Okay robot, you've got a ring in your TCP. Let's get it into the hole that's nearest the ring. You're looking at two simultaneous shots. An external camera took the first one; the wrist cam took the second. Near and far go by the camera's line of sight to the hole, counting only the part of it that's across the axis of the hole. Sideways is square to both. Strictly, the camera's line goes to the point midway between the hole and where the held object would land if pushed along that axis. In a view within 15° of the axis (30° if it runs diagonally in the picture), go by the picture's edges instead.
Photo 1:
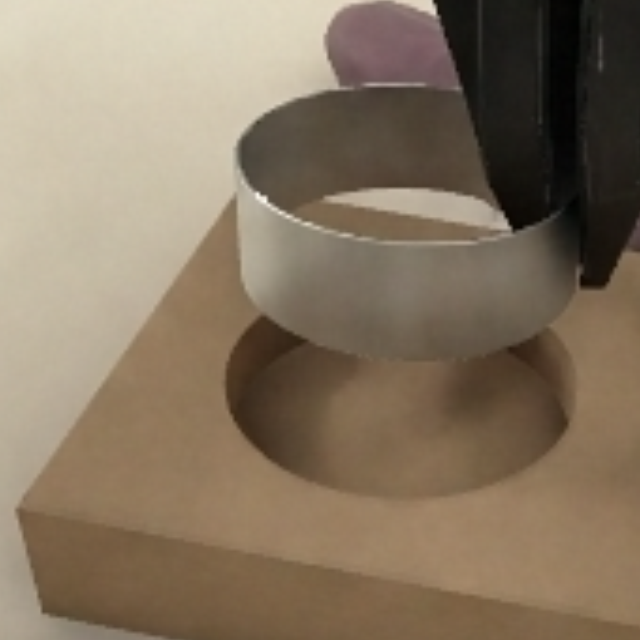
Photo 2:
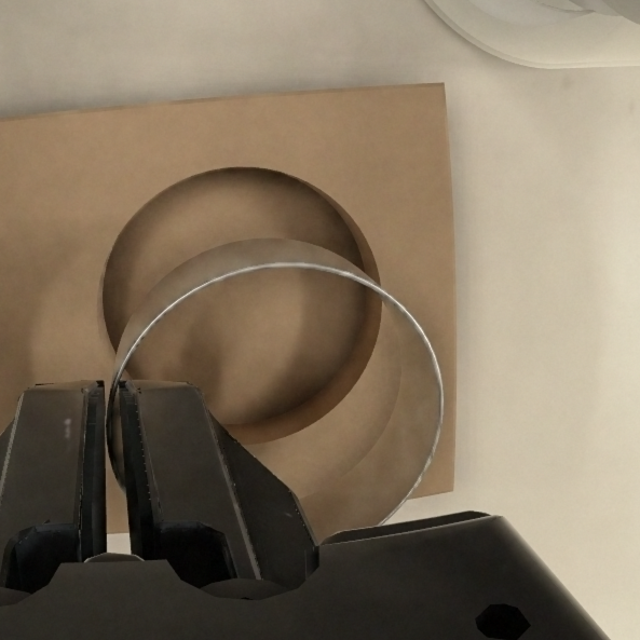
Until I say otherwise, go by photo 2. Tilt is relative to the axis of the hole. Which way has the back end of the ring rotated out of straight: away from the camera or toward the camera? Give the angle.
Away from the camera, 3°
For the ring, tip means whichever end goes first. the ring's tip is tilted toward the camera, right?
yes
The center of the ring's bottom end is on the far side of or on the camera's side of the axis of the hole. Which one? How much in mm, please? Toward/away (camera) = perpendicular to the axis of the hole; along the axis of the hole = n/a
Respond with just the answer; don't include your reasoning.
far side, 9.0 mm
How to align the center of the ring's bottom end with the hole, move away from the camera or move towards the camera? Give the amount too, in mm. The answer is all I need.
towards, 9.0 mm
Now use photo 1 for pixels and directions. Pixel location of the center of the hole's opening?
(404, 373)
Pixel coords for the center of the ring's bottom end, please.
(411, 265)
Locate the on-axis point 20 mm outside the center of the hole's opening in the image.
(407, 258)
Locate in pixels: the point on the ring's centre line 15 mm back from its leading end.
(414, 170)
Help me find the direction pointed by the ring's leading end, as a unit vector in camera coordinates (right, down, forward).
[-0.08, 0.80, 0.59]
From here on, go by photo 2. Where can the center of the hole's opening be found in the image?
(242, 312)
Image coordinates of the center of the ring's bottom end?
(263, 383)
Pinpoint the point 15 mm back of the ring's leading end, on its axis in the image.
(278, 424)
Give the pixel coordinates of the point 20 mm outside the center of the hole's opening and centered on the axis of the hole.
(255, 343)
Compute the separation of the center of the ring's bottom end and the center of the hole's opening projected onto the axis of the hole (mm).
12.6 mm
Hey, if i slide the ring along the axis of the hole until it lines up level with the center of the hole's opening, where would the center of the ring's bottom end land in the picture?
(254, 360)
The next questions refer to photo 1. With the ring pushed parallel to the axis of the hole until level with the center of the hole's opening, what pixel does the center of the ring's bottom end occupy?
(408, 335)
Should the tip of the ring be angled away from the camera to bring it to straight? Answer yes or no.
yes
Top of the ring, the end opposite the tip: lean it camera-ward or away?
Camera-ward
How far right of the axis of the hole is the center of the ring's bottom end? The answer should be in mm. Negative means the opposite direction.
+0.5
